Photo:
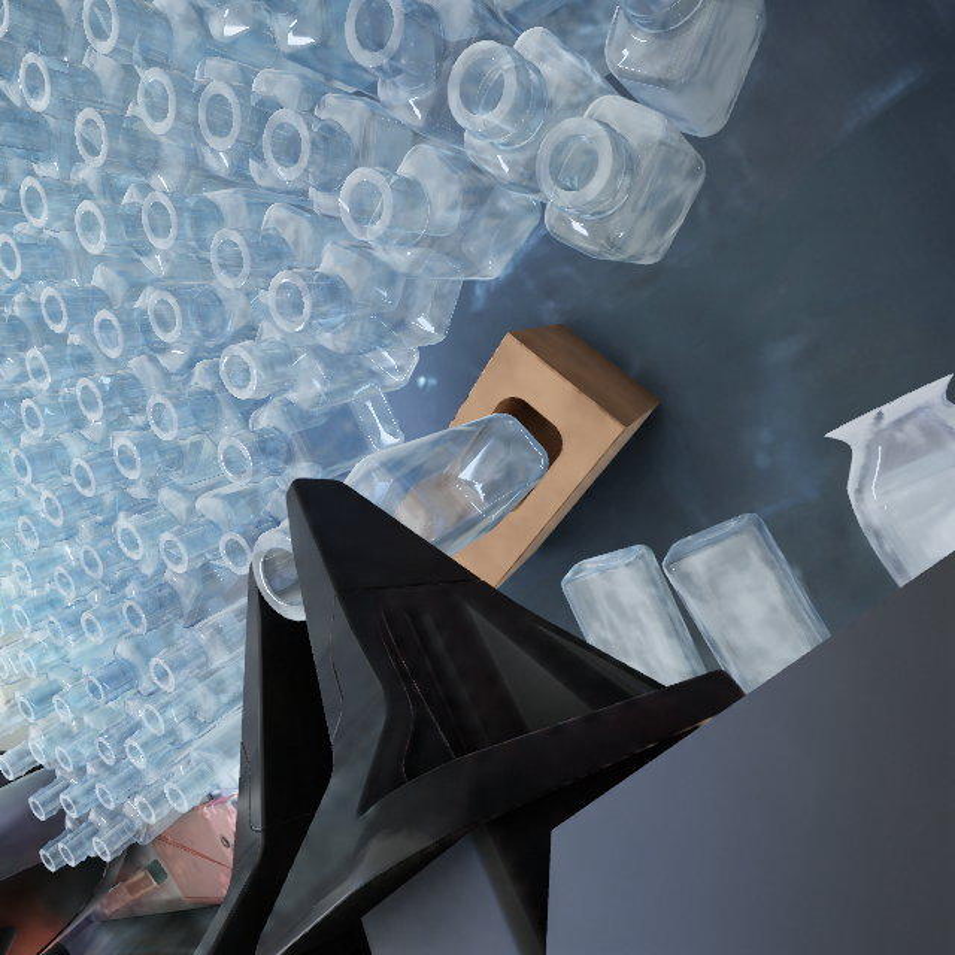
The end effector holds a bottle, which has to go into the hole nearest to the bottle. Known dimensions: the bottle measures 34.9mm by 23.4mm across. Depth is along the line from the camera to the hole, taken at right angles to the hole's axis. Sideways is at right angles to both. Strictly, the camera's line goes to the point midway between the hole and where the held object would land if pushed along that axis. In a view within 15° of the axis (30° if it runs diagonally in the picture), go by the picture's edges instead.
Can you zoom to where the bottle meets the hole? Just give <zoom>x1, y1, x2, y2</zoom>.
<zoom>190, 290, 640, 740</zoom>
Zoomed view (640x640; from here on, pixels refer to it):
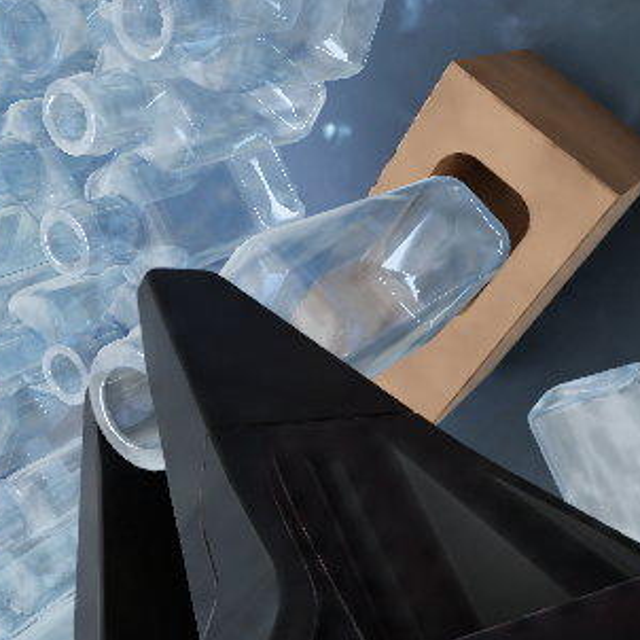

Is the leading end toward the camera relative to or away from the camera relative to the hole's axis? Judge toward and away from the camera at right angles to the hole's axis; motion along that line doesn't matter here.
toward

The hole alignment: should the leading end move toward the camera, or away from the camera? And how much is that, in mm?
4 mm away

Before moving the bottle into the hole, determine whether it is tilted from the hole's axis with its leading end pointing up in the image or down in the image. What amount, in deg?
2.4° down

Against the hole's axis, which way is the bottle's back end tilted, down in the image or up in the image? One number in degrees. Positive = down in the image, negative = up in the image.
-2.4

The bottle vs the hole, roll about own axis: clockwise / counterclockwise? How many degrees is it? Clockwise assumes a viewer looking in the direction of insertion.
5.6° clockwise

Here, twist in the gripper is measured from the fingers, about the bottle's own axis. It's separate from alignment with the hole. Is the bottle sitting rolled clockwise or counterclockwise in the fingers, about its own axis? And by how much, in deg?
4.4° clockwise

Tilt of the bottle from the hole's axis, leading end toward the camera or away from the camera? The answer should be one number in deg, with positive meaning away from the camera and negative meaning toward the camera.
-1.5

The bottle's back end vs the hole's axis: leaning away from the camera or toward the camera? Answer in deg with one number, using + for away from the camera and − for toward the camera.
1.5

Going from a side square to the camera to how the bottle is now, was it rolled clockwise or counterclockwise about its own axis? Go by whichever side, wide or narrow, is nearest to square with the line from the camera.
counterclockwise

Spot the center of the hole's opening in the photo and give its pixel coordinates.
(453, 237)

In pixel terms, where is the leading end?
(436, 258)

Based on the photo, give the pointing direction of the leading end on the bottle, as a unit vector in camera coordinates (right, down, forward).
[0.51, -0.25, 0.83]

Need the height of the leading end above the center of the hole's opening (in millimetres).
18

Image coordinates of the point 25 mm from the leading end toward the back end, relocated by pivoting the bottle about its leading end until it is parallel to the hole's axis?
(376, 294)

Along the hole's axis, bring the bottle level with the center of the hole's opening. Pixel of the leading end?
(472, 236)
